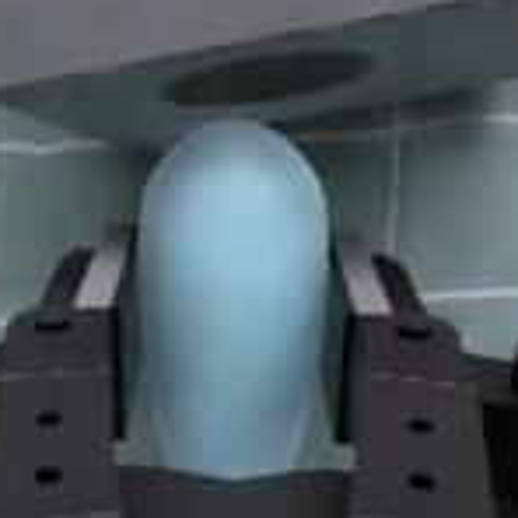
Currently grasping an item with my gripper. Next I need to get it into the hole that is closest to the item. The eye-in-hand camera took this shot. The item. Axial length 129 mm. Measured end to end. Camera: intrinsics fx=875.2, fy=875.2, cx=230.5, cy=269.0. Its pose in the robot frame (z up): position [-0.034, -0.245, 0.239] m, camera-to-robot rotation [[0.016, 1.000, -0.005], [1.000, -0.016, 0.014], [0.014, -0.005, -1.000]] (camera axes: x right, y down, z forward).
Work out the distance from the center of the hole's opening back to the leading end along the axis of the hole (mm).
6 mm
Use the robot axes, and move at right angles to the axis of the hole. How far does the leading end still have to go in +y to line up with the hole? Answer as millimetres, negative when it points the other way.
7
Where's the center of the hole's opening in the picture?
(269, 81)
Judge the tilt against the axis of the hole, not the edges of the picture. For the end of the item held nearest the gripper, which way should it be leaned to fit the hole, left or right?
right
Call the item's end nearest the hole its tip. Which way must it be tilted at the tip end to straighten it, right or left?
left
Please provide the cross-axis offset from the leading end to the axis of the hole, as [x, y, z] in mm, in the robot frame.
[-0.9, 6.9, -2.7]
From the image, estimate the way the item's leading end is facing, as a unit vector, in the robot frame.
[-1.00, 0.02, 0.01]
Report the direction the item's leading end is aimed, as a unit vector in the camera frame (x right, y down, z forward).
[0.01, -1.00, 0.00]
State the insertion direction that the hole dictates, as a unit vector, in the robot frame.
[-0.99, -0.12, 0.00]
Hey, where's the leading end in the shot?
(234, 121)
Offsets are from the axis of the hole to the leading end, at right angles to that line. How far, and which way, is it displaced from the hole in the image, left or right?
7 mm left
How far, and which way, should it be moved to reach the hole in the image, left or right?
7 mm right
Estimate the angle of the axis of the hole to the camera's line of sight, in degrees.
78°
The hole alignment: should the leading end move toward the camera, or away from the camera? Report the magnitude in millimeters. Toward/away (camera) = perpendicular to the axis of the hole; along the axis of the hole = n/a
Unclear from this view: somewhere between 1 mm away and 14 mm away. I'd look again from closer, or from another side.
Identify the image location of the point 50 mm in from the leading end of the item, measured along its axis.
(231, 421)
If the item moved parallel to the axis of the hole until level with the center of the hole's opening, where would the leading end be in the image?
(228, 83)
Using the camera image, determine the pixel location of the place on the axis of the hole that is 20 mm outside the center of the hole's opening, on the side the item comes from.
(285, 198)
